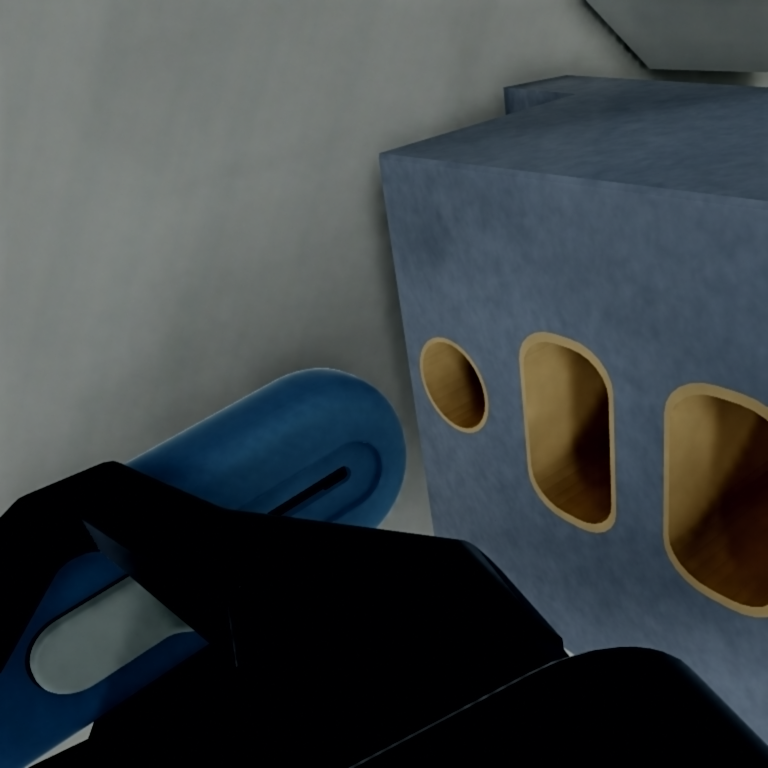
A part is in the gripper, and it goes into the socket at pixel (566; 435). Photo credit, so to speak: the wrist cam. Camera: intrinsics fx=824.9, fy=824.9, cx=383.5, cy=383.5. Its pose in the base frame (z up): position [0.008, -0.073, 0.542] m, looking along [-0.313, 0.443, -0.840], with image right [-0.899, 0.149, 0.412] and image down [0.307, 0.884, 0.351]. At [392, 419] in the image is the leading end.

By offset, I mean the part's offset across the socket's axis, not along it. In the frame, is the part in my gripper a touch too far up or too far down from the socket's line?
up
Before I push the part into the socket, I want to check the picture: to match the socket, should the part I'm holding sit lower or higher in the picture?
lower
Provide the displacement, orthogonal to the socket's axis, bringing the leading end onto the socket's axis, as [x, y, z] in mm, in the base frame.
[-2.0, 13.8, 9.4]
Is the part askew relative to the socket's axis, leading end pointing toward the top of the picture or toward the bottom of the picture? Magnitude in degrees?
Up, 4 degrees
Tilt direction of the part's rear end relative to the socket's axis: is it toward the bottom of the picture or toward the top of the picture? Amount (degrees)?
Down, 4 degrees
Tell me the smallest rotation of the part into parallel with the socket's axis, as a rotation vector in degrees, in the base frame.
[1, -2, -6]
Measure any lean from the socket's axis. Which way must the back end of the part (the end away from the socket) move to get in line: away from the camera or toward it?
Toward it
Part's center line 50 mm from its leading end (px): [113, 589]
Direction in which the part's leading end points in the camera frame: [0.79, -0.46, 0.40]
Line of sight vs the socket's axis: 52 degrees
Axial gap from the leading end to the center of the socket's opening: 30.3 mm
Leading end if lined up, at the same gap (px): [439, 510]
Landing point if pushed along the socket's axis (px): [523, 353]
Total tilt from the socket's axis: 7 degrees
